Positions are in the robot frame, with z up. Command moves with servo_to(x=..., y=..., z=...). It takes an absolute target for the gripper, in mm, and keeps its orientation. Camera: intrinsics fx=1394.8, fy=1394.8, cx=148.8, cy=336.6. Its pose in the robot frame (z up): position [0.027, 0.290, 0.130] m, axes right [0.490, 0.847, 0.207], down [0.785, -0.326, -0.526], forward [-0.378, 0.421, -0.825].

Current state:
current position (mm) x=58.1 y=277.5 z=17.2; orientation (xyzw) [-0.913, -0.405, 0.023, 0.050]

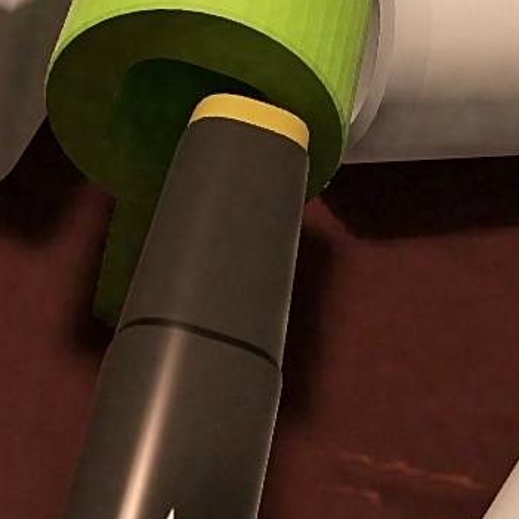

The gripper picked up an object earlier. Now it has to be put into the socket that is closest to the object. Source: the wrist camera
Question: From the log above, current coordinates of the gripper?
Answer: x=58.1 y=277.5 z=17.2
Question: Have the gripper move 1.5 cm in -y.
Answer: servo_to(x=58.1, y=262.5, z=17.2)
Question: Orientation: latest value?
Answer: [-0.913, -0.405, 0.023, 0.050]
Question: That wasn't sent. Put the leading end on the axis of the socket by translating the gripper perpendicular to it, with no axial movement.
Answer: servo_to(x=54.8, y=273.9, z=13.6)
